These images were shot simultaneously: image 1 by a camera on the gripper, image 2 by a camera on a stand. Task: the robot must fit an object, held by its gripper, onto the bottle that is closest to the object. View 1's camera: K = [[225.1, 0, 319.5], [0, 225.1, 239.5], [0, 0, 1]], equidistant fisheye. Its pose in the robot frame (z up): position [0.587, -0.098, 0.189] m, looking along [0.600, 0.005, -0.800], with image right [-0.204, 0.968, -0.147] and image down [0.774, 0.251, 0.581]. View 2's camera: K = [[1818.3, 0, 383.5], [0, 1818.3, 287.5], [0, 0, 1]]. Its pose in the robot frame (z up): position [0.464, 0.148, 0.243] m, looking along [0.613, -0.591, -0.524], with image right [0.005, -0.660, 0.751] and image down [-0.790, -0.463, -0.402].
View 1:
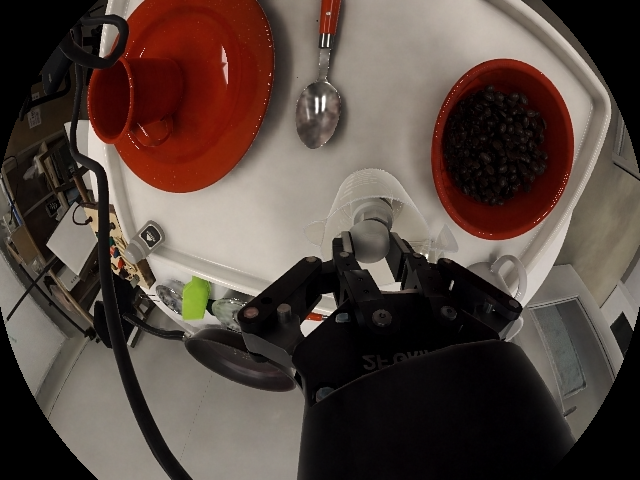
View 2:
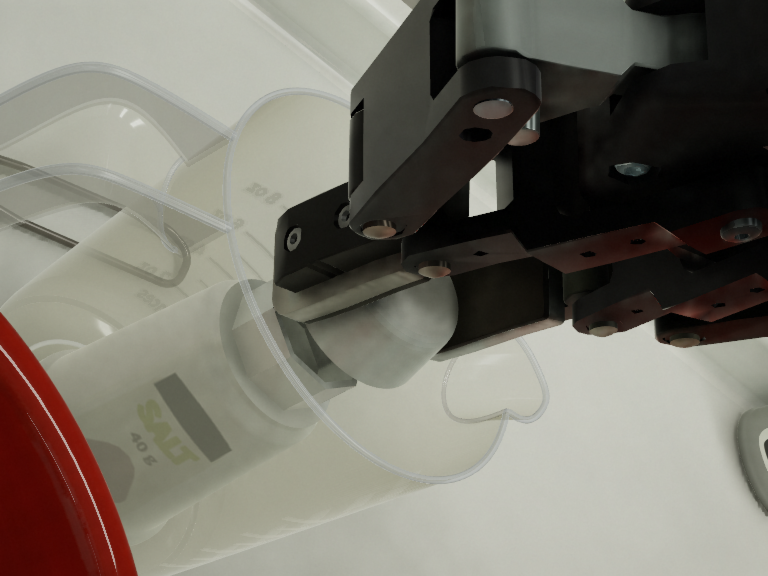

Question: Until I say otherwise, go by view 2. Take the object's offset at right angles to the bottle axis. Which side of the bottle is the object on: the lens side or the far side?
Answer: the far side
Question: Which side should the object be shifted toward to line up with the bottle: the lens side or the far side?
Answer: the lens side
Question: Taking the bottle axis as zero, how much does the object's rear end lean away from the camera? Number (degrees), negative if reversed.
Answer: -3
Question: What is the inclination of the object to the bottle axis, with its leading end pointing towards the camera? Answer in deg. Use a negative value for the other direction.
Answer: -3
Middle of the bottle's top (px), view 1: (373, 231)
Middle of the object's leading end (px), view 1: (367, 237)
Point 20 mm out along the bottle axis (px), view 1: (375, 247)
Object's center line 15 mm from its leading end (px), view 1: (370, 251)
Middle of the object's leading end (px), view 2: (358, 316)
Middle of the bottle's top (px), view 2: (320, 329)
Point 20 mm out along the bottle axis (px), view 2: (397, 288)
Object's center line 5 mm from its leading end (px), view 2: (374, 304)
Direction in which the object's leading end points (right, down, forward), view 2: [-0.66, 0.50, 0.56]
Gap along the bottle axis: 6.2 mm
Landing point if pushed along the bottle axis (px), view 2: (335, 328)
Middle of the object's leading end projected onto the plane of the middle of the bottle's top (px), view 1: (367, 232)
